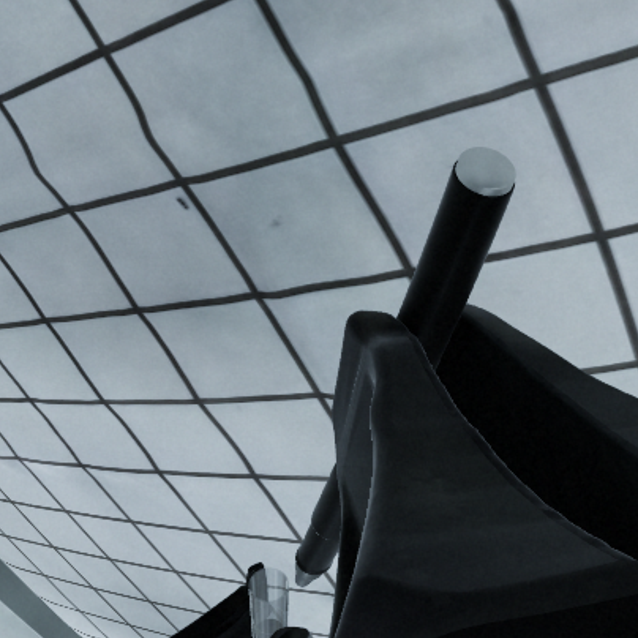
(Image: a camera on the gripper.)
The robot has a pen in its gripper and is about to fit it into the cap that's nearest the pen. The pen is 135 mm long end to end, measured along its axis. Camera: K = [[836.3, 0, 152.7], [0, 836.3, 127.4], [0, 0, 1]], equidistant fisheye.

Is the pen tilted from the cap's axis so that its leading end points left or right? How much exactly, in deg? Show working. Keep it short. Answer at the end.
Leading end at (302, 580)
50 mm back along its center line: (347, 492)
If it were straight, that would be at (306, 472)
The difference has a component of 40.2 px right
At about 5.16 px/mm, that's 40.2 / 5.16 = 7.8 mm
Its tail end leans asin(7.8 / 50) = 9° that way, so its leading end points left
Answer: 9 degrees left
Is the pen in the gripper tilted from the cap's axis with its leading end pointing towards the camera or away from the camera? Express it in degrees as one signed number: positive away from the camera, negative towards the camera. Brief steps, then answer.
Leading end at (302, 580)
50 mm back along its center line: (347, 492)
If it were straight, that would be at (306, 472)
The difference has a component of 19.4 px towards the camera
At about 4.27 px/mm, that's 19.4 / 4.27 = 4.5 mm
Its tail end leans asin(4.5 / 50) = 5° that way, so its leading end points away from the camera
Answer: 5
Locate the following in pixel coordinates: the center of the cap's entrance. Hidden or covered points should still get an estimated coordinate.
(268, 584)
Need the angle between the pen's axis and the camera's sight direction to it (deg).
23
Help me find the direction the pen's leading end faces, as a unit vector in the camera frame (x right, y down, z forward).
[-0.03, 0.78, 0.63]
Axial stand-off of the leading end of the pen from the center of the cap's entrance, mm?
2.2 mm
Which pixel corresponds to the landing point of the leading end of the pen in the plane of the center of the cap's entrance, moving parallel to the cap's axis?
(301, 584)
